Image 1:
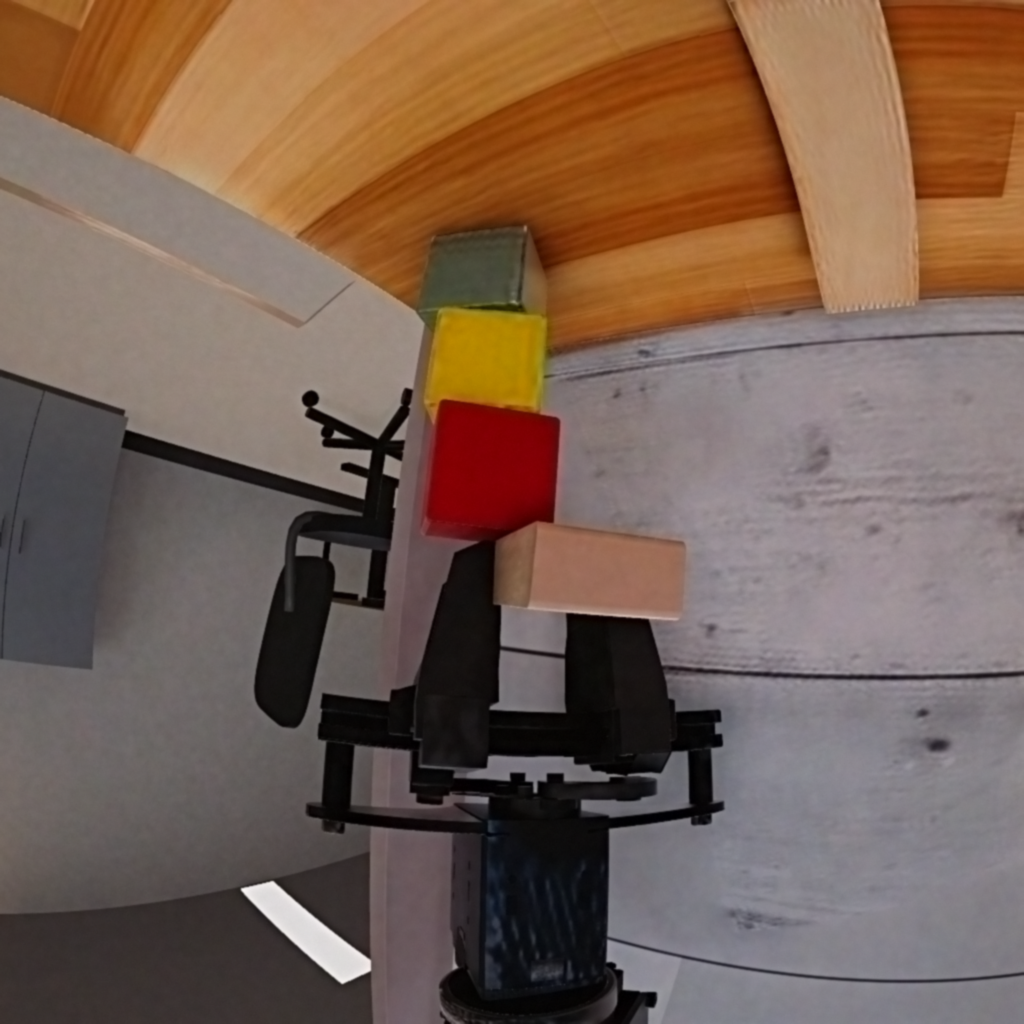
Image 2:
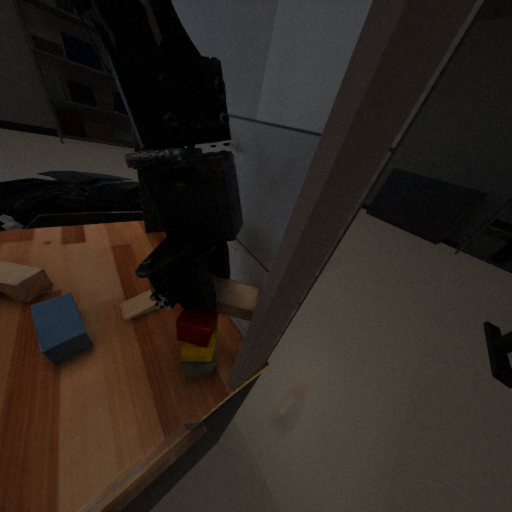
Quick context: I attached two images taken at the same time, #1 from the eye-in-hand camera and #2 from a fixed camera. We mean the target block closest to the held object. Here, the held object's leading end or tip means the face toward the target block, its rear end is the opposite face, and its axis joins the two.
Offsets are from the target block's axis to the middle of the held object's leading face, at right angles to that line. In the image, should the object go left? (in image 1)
Yes
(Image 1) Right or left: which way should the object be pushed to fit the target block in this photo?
It should be pushed to the left.
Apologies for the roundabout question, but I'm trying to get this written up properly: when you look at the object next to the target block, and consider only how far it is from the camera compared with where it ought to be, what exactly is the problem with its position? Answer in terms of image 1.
It's too far from the camera
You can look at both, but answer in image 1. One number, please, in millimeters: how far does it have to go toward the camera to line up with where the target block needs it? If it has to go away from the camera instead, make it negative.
+3.7 mm
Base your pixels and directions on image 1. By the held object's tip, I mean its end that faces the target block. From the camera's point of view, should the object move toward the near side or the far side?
Toward the near side.
